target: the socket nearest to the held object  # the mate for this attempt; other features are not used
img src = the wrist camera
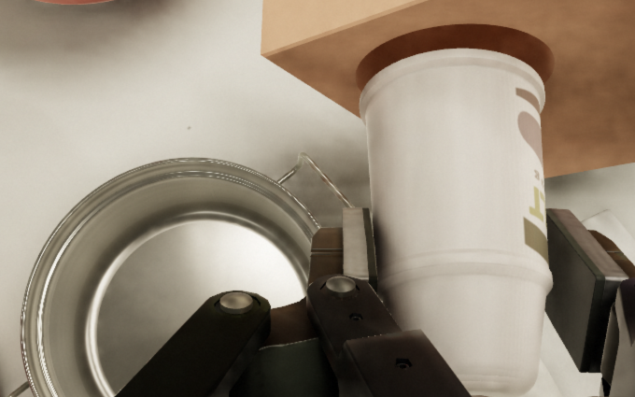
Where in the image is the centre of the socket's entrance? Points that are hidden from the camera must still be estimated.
(452, 75)

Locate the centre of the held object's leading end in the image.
(449, 100)

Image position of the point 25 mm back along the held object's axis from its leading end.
(455, 191)

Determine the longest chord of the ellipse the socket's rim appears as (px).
200

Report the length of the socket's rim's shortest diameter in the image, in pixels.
90

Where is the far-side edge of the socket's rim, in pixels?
(454, 114)

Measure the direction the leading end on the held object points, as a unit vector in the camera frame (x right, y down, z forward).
[0.03, -0.90, 0.43]

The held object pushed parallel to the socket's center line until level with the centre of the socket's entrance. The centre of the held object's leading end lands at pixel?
(448, 77)

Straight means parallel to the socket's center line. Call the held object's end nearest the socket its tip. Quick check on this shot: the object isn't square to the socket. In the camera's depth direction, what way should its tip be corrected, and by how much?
Toward the camera, 6.4°

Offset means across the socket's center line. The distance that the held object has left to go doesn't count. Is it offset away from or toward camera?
Away

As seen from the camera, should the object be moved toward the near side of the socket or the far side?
near

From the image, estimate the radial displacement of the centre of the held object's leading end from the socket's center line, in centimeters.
0.15
